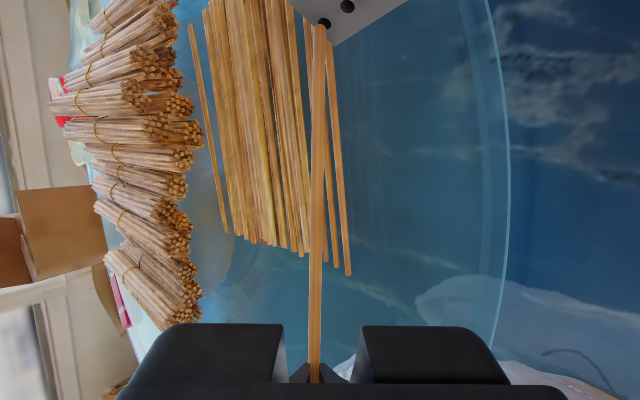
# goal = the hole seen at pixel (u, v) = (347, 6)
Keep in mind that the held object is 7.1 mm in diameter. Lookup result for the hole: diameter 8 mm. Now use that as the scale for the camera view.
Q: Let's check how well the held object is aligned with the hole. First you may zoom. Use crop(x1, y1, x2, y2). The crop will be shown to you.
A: crop(270, 0, 380, 110)
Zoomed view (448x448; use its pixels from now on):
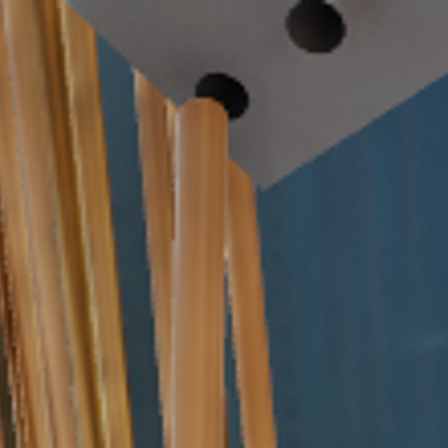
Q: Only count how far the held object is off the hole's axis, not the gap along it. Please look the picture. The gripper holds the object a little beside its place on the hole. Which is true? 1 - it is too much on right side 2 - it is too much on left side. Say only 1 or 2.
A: 2
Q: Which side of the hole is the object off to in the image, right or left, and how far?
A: Left, 11.4 mm
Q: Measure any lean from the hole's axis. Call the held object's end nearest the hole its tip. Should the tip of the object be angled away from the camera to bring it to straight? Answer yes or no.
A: yes
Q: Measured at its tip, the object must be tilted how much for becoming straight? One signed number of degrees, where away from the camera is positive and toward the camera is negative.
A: +6.1°
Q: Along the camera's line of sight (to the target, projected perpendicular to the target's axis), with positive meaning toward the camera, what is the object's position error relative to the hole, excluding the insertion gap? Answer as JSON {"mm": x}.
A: {"mm": -11.2}
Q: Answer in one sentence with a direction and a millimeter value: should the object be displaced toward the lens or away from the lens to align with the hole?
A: It should be displaced 11.2 mm toward the lens.
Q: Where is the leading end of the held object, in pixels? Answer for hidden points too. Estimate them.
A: (202, 113)
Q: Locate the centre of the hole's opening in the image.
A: (315, 27)
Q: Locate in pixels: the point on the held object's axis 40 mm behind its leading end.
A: (197, 385)
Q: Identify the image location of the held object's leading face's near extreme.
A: (207, 95)
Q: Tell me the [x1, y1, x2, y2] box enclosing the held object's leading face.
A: [177, 95, 228, 131]
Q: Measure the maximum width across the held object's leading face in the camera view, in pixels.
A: 51 px
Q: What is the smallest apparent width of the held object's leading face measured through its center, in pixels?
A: 36 px
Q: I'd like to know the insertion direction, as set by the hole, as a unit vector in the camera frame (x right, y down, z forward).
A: [0.23, -0.93, 0.28]
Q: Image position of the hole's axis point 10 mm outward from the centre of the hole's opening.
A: (299, 85)
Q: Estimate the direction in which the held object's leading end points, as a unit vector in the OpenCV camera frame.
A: [0.02, -0.99, 0.14]
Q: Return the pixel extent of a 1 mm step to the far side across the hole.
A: 6.7
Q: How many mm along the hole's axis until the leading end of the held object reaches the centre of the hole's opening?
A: 8.8 mm
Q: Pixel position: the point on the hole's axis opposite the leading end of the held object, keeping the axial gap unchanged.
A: (301, 77)
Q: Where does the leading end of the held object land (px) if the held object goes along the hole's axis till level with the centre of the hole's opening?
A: (217, 65)
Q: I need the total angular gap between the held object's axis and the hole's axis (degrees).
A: 15.2°
